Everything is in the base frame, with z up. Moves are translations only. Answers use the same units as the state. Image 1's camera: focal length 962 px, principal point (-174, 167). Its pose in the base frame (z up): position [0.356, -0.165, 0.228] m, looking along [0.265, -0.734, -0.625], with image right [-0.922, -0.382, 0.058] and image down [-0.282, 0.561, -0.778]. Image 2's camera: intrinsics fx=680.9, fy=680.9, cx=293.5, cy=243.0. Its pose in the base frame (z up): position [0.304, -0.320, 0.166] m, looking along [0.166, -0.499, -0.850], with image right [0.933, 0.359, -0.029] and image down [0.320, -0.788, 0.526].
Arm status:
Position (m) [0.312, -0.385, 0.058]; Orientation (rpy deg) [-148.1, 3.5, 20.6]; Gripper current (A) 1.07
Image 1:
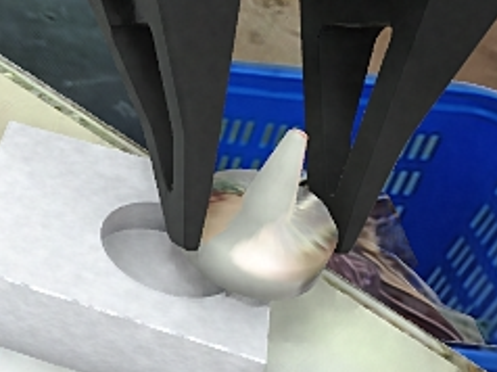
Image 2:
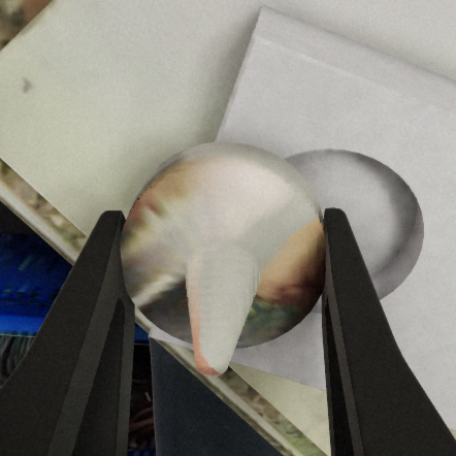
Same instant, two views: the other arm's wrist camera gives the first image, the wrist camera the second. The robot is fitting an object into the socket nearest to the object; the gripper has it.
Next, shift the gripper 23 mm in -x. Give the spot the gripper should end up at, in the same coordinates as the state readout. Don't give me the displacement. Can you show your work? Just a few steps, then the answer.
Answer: Now at [0.312, -0.385, 0.058]
Move by [-0.023, 0.000, 0.000]
x: 0.312 - 0.023 = 0.289
y: -0.385 + 0.000 = -0.385
z: 0.058 + 0.000 = 0.058
Answer: [0.289, -0.385, 0.058]
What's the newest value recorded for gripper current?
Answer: 1.07 A
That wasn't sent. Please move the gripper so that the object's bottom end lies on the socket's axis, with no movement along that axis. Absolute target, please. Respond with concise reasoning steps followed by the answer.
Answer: Now at [0.312, -0.385, 0.058]
Move by [0.019, 0.004, 0.000]
x: 0.312 + 0.019 = 0.331
y: -0.385 + 0.004 = -0.381
z: 0.058 + 0.000 = 0.058
Answer: [0.331, -0.381, 0.058]
